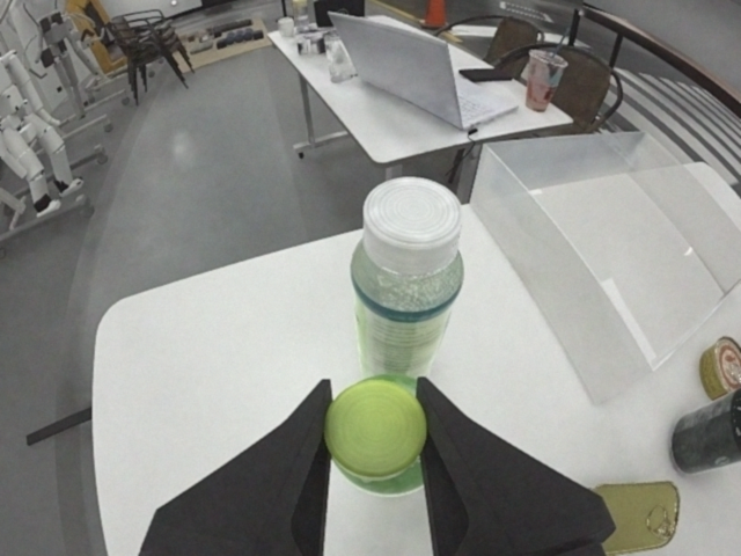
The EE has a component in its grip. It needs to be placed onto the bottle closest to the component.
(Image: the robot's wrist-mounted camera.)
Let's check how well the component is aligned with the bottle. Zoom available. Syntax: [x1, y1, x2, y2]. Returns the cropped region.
[310, 340, 510, 540]
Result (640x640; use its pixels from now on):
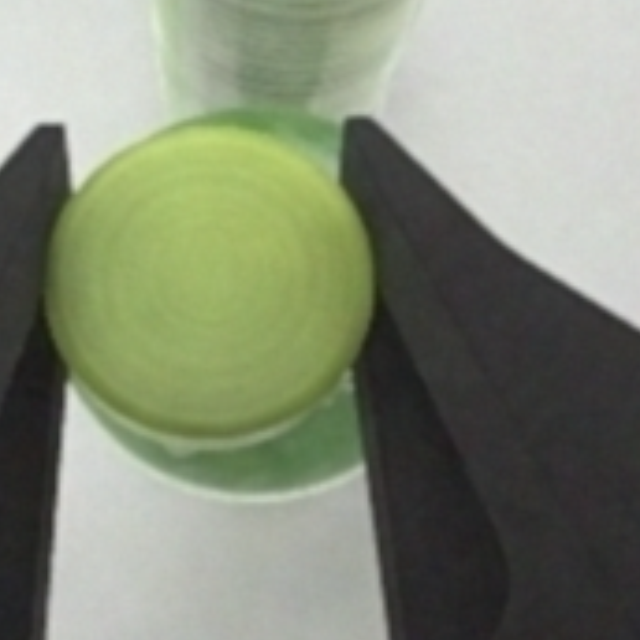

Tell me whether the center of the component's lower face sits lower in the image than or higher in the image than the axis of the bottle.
Lower

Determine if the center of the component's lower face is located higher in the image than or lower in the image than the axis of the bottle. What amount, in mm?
Lower, 9.3 mm

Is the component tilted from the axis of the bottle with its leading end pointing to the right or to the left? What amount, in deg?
0°

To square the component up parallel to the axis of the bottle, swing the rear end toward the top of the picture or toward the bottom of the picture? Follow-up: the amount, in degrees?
Down, 2°

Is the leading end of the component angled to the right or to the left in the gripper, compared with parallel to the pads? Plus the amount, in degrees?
Right, 1°

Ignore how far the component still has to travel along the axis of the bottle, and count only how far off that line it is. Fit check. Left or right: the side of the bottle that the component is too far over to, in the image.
Left

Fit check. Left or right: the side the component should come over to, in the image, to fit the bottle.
Right
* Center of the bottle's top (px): (264, 237)
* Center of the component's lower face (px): (209, 299)
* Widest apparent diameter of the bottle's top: 227 px
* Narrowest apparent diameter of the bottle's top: 216 px
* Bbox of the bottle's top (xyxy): [149, 131, 376, 348]
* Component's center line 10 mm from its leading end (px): (209, 278)
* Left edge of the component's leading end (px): (54, 296)
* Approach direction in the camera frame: [0.02, 0.57, 0.82]
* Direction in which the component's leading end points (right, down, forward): [0.02, 0.60, 0.80]
